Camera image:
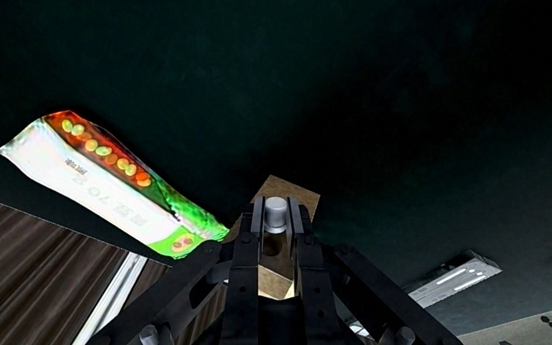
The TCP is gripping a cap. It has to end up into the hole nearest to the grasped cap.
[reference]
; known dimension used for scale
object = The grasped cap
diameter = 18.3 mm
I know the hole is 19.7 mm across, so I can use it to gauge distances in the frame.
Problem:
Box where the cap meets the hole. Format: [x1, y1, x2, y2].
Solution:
[220, 180, 320, 280]
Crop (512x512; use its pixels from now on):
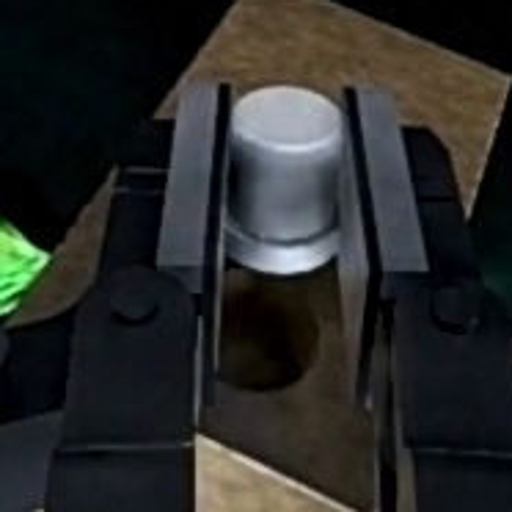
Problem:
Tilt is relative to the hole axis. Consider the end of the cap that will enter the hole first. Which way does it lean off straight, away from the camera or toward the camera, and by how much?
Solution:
Toward the camera, 8°
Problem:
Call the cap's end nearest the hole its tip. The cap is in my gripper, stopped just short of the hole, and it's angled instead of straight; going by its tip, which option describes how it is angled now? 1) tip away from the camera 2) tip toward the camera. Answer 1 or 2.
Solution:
2
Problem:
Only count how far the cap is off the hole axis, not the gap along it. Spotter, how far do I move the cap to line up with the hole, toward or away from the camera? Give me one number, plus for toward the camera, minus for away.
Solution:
+7.7 mm
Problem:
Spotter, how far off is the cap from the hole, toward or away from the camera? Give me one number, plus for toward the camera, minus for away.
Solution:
-7.7 mm
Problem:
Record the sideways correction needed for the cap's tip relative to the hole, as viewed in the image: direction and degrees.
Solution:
Left, 11°
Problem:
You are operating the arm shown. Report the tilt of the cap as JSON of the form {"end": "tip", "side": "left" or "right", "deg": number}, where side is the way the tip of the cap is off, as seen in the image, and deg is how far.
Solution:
{"end": "tip", "side": "right", "deg": 11}
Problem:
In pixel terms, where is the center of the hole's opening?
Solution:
(251,327)
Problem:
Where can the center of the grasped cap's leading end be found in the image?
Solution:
(277,229)
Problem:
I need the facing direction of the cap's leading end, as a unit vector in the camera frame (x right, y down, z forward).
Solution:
[-0.07, 0.90, 0.44]
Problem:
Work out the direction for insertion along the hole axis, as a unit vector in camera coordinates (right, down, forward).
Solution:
[-0.22, 0.78, 0.58]
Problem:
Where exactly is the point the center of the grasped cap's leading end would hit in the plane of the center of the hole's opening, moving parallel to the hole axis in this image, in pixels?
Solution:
(259,283)
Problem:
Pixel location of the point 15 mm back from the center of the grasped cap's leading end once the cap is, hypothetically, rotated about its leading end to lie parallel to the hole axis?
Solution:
(302,155)
